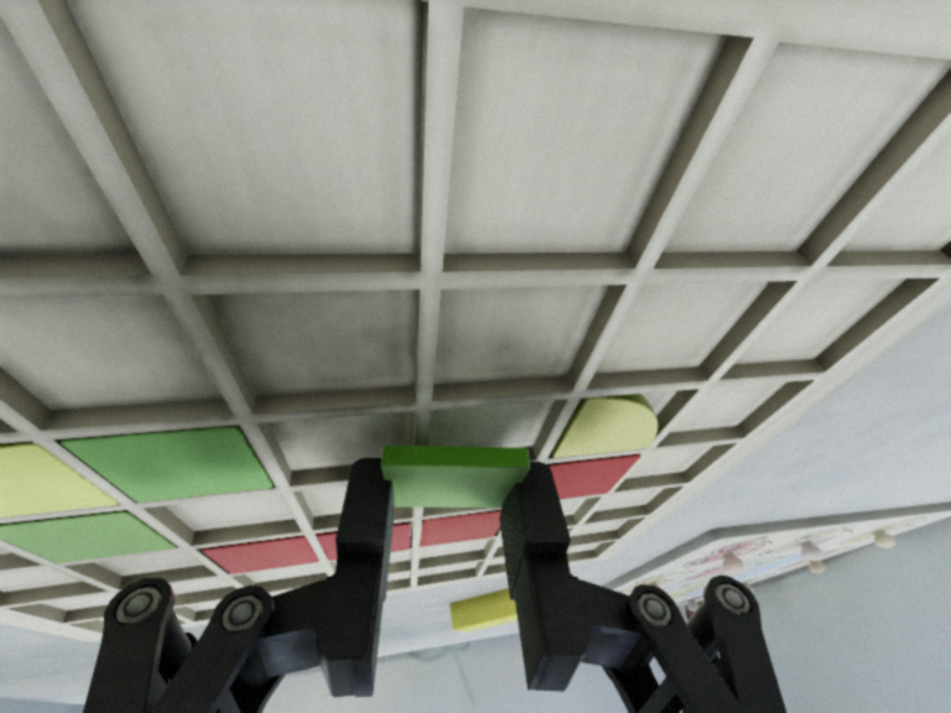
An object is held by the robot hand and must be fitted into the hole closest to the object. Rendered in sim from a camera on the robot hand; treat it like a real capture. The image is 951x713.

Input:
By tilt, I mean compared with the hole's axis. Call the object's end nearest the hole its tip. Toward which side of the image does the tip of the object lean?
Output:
Right

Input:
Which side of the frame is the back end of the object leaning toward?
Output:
Left

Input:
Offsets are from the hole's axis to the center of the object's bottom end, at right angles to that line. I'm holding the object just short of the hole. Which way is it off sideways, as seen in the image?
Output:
Left.

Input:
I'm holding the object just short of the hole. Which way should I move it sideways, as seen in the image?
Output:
Right.

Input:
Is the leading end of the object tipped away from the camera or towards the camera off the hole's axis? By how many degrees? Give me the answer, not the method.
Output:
towards, 3°

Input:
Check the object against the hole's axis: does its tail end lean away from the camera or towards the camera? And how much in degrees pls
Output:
away, 3°

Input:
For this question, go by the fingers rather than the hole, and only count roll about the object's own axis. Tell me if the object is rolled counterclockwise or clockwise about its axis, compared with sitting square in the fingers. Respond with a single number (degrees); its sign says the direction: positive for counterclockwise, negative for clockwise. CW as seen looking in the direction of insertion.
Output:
2
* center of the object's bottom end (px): (453, 471)
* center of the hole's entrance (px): (491, 438)
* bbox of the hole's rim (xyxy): [425, 398, 568, 472]
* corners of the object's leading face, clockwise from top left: (382, 445), (529, 448), (506, 491), (391, 490)
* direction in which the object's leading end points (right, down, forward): [-0.02, -0.83, 0.56]
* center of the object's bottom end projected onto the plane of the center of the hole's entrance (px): (449, 444)
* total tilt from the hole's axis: 10°
